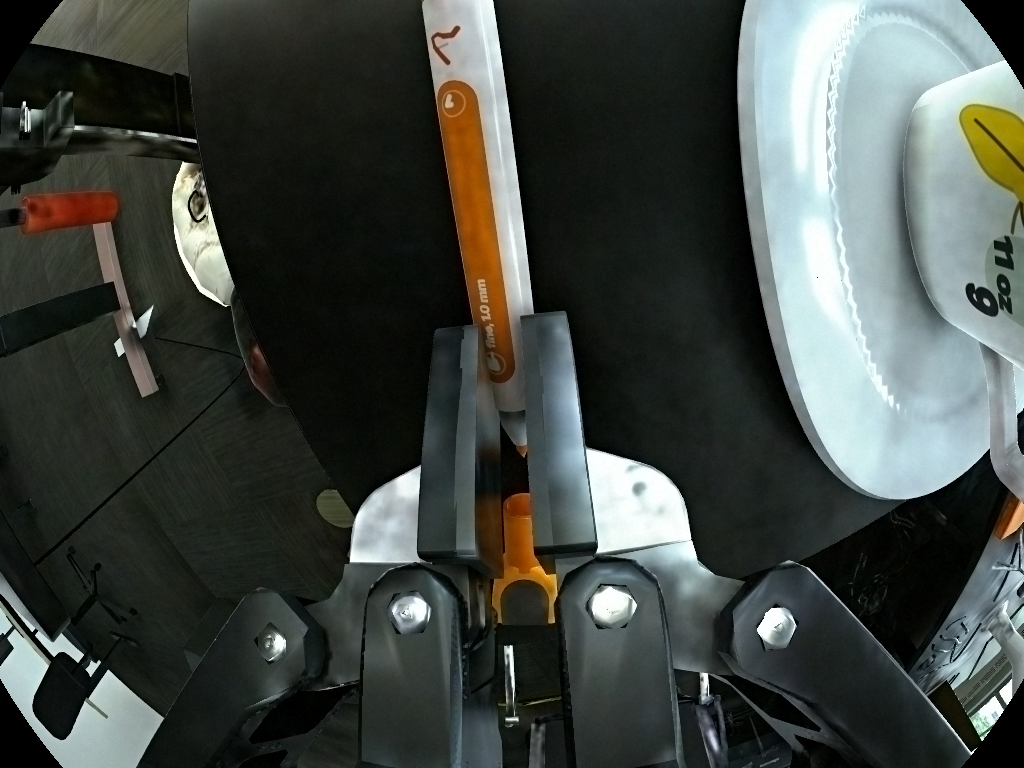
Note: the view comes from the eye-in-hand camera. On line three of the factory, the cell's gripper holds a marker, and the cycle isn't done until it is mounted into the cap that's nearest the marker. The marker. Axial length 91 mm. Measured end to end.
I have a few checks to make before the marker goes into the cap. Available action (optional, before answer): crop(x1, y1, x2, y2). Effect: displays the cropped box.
crop(400, 300, 670, 570)
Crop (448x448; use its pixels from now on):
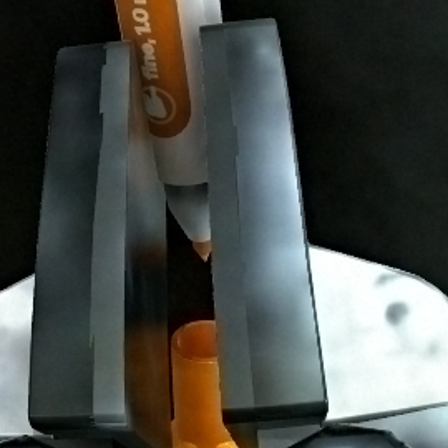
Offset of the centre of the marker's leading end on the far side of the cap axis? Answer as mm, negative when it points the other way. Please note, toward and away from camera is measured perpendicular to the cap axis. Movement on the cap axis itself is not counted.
-4
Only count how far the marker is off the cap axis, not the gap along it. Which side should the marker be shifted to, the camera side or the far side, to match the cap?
The far side, 4 mm.
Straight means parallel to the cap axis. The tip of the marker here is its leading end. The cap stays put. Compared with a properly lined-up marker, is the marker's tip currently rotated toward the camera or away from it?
The tip is rotated 11.3° away from the camera.
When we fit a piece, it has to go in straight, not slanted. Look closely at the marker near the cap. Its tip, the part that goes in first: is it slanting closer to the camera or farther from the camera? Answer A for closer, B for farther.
B
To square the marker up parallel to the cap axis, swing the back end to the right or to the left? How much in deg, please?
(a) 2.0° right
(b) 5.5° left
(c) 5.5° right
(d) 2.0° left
c
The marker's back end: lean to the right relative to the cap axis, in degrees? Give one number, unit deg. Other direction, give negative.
-5.5
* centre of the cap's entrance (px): (206, 340)
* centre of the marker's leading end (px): (205, 262)
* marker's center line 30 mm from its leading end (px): (174, 48)
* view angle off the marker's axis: 47.8°
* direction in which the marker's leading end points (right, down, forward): [0.13, 0.84, 0.52]
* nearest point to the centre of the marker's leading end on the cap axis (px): (204, 245)
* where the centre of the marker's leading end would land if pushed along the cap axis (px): (207, 358)
